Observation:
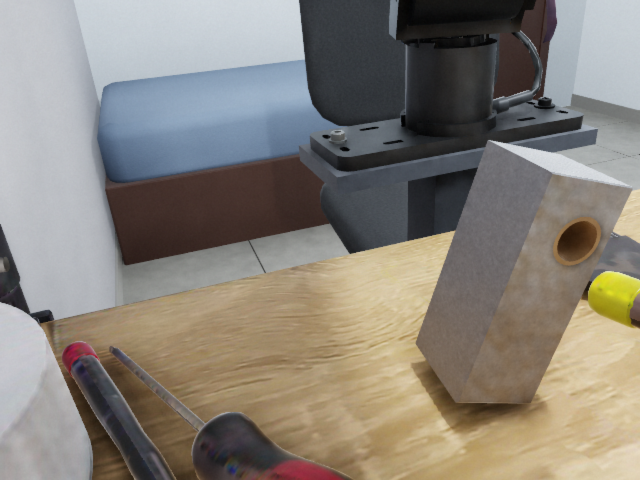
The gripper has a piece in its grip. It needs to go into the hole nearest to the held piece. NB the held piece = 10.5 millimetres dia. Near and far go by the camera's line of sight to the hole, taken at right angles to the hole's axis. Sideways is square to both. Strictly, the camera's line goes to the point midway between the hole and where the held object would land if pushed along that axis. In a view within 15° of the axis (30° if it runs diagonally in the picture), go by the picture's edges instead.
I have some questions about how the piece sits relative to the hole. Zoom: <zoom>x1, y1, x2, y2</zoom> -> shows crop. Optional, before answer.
<zoom>450, 180, 640, 370</zoom>
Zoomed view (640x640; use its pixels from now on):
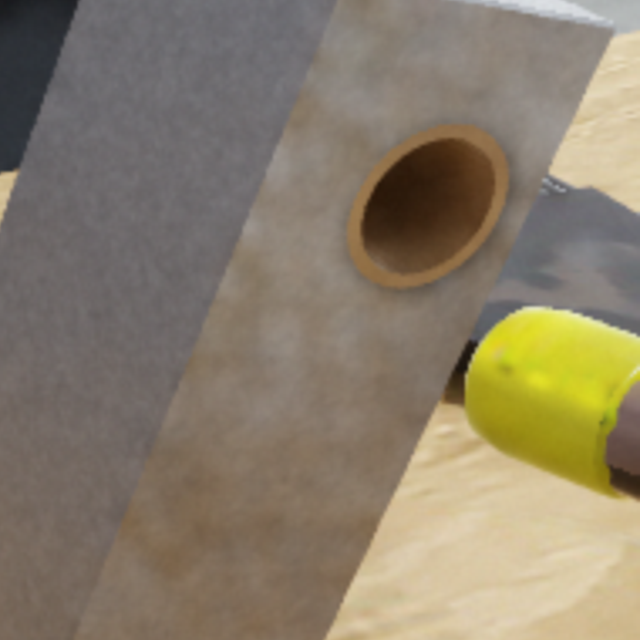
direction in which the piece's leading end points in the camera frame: [-0.46, -0.26, 0.85]
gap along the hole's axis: 18.0 mm
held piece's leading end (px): [500, 370]
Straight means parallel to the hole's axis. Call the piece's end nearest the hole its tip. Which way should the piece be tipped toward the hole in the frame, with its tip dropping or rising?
rising
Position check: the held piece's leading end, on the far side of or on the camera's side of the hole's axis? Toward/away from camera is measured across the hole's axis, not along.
camera's side
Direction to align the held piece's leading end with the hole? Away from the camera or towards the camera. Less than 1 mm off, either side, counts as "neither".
away
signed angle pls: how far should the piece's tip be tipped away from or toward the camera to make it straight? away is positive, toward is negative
+7°
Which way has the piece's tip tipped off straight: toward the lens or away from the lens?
Toward the lens, by 7°.
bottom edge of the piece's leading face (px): [466, 434]
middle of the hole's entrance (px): [428, 207]
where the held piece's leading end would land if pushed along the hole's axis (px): [337, 252]
